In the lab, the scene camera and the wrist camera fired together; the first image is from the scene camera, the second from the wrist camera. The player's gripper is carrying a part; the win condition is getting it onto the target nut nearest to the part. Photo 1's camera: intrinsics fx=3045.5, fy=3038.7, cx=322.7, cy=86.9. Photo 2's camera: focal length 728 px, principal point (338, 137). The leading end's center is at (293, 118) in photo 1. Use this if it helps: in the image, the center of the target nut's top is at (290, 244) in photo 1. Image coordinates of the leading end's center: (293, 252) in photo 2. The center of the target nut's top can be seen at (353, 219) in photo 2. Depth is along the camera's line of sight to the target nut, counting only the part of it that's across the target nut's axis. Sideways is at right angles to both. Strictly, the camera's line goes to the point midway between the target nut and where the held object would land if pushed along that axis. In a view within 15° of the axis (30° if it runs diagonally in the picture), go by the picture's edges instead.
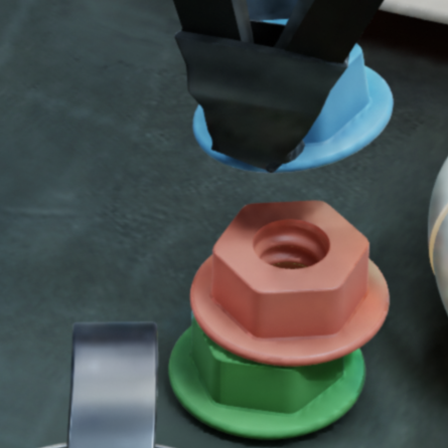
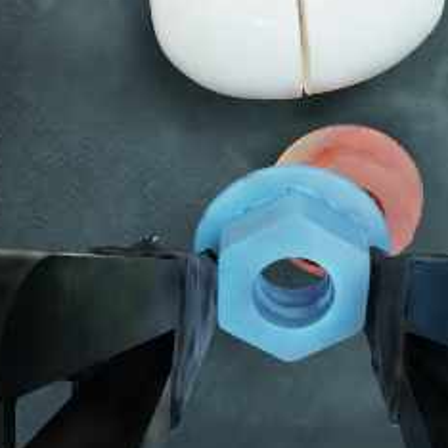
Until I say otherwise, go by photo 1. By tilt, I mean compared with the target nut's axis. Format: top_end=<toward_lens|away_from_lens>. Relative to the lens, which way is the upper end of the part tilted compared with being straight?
top_end=away_from_lens
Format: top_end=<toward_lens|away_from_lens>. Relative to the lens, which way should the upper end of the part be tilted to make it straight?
top_end=toward_lens
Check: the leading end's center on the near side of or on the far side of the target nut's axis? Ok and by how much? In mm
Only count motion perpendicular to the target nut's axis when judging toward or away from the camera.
Far side, 13.5 mm
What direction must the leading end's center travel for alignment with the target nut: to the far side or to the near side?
Near side
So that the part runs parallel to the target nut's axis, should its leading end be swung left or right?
Left
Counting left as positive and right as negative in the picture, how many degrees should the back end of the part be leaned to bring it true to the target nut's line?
-9°
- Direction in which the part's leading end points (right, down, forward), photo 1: [0.13, 0.84, 0.53]
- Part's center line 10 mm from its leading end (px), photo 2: (293, 283)
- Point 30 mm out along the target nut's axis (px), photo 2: (384, 275)
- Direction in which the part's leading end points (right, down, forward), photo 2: [-0.06, -0.35, 0.94]
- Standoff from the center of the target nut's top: 16.6 mm
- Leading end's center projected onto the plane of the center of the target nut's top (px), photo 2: (286, 224)
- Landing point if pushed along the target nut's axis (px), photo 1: (291, 194)
